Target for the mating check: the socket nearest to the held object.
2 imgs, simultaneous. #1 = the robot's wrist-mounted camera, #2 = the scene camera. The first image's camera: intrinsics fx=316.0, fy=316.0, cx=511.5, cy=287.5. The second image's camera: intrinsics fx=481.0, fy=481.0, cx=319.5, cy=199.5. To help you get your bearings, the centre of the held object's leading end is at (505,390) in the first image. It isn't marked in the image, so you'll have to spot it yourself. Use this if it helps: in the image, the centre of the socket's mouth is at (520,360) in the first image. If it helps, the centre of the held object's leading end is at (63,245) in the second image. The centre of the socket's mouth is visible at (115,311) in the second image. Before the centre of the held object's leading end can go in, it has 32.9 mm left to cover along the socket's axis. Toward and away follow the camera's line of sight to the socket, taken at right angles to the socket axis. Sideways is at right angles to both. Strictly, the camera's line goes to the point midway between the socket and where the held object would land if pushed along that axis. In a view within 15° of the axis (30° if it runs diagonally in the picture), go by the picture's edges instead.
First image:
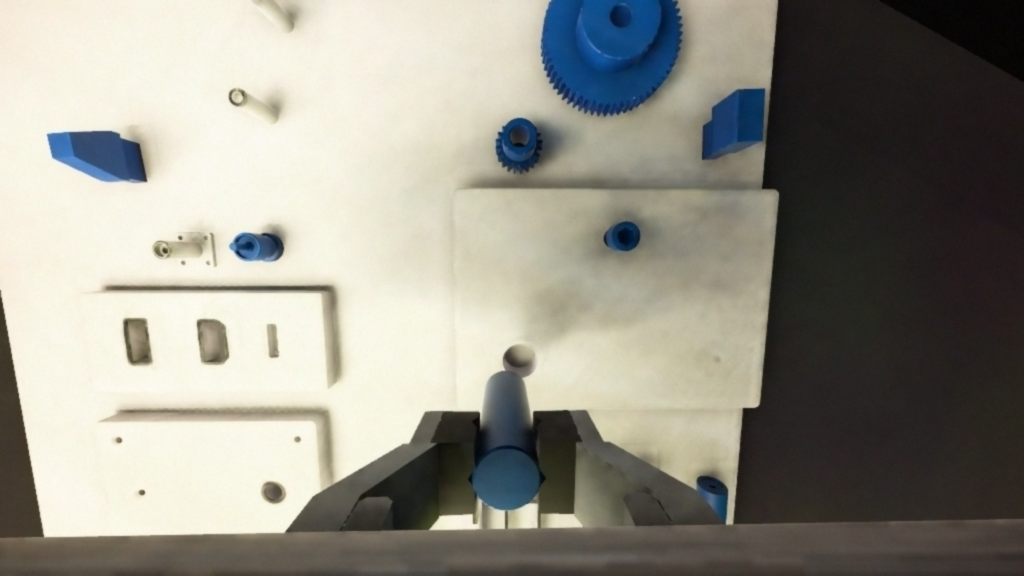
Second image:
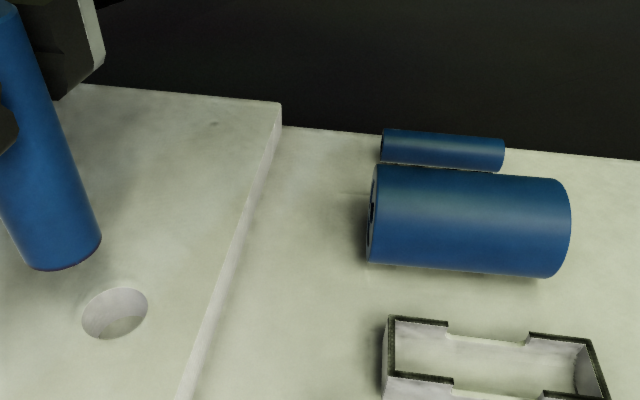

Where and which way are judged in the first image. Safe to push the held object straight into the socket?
Not yet. Shift the held object 6.8 mm to the right. Then slide it straight in.
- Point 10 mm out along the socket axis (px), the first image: (521,368)
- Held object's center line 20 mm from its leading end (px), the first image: (505,416)
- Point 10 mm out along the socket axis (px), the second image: (105,288)
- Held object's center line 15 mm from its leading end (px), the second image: (39,191)
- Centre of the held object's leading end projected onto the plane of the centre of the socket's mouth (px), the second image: (103,333)
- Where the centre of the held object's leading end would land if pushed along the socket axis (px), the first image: (506,360)
